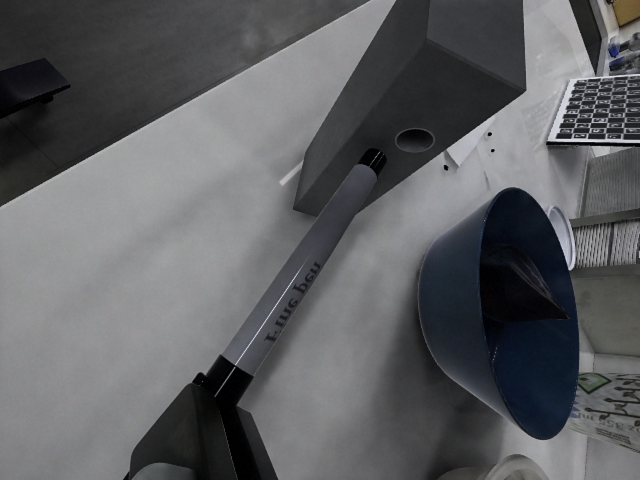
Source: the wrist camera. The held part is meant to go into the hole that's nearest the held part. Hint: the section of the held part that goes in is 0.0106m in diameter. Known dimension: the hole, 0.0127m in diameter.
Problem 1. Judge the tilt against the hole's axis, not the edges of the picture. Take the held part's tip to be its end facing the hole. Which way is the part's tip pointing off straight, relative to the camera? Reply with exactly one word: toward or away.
away
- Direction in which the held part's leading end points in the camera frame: [0.52, -0.78, 0.35]
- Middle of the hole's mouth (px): (414, 140)
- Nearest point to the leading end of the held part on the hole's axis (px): (413, 151)
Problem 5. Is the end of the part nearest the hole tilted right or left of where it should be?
right
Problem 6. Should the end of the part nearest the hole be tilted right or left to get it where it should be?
left
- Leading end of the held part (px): (376, 156)
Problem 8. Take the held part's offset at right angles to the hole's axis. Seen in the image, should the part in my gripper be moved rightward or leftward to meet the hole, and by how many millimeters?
Rightward, 13 mm
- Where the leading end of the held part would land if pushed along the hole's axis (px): (378, 146)
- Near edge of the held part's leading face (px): (377, 147)
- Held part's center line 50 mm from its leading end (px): (305, 262)
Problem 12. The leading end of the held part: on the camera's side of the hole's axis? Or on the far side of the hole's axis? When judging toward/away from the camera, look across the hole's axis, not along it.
Far side
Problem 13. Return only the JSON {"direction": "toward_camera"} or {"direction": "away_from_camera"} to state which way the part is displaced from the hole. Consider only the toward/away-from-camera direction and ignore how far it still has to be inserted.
{"direction": "away_from_camera"}
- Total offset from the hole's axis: 14 mm
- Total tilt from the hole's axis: 22°
